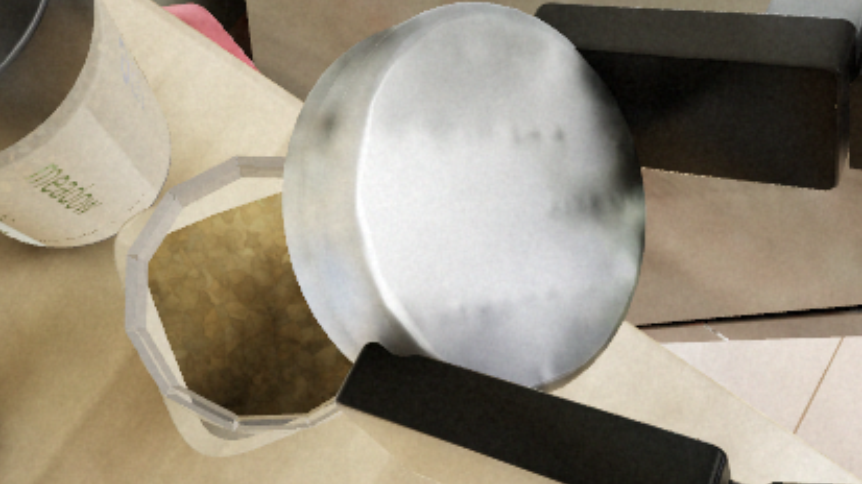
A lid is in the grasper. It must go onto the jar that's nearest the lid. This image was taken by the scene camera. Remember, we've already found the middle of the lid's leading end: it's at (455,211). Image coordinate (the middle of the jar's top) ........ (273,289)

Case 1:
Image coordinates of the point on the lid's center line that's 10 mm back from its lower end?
(512,200)
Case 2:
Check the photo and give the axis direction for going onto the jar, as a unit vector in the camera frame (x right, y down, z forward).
[-0.23, 0.12, 0.97]
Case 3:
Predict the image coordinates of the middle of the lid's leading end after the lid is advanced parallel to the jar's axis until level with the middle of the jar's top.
(427,238)
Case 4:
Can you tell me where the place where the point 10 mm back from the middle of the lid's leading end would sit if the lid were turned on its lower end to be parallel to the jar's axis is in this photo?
(473,195)
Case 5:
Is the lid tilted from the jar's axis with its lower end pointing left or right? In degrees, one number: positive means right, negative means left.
-27
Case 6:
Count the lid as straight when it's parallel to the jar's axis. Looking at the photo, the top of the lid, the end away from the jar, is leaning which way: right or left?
right
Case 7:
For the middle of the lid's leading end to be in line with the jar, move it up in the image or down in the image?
Down
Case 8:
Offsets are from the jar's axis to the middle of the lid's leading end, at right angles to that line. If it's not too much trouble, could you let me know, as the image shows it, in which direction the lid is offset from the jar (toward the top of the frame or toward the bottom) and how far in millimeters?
Toward the top of the frame, 8 mm
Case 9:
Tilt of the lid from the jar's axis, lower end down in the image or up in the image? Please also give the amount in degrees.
Up, 1°
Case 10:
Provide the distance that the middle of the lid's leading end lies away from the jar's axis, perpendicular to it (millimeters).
22 mm
